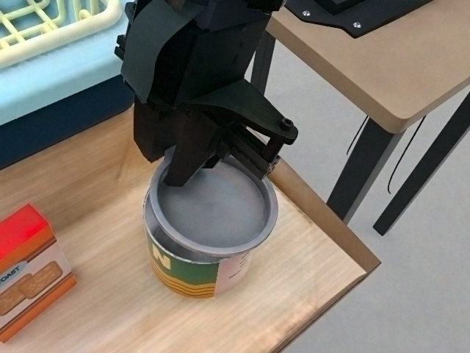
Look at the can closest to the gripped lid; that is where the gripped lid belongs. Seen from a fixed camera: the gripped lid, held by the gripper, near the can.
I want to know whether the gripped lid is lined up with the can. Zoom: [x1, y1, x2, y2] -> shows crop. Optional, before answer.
[100, 120, 310, 330]
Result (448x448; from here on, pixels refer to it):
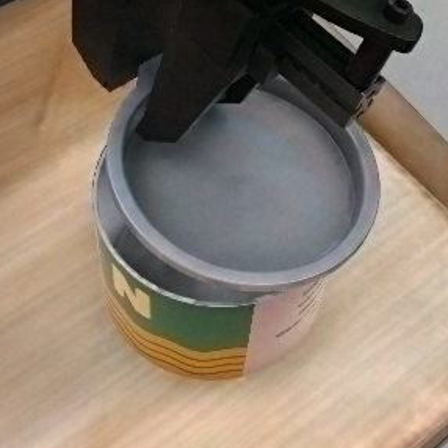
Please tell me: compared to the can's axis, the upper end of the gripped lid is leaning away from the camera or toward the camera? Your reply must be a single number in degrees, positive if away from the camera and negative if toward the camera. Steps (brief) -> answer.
If it were straight, the gripped lid would be seen about 31° from end-on
It's seen about 36° from end-on
Its upper end leans 36 - 31 = 5° away from the camera, so its lower end points toward the camera
Final answer: 5
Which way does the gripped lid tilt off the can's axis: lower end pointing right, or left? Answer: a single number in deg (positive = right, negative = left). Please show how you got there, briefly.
Lower end at [239, 181]
10 mm back along its center line: [248, 158]
If it were straight, that would be at [242, 159]
The difference has a component of 6.5 px right
At about 4.22 px/mm, that's 6.5 / 4.22 = 1.5 mm
Its upper end leans asin(1.5 / 10) = 9° that way, so its lower end points left
Final answer: -9
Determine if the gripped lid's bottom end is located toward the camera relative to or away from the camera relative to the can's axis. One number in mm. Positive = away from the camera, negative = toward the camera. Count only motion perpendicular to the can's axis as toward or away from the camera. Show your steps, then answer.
Lower end at [239, 181], can at [221, 188]
Gap along the axis ≈ 8.0 mm
Pushed straight in, it lands at [237, 198]
Its miss has a component of 7.9 px toward the camera
Scale that way ≈ 3.42 px/mm
Offset = 7.9 / 3.42 = 2.3 mm
Final answer: -2.3
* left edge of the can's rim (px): [97, 176]
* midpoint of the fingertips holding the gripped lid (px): [151, 98]
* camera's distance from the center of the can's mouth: 24.7 cm
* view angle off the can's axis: 31°
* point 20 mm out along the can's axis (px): [224, 145]
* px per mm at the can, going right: 4.0
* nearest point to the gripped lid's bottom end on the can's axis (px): [222, 171]
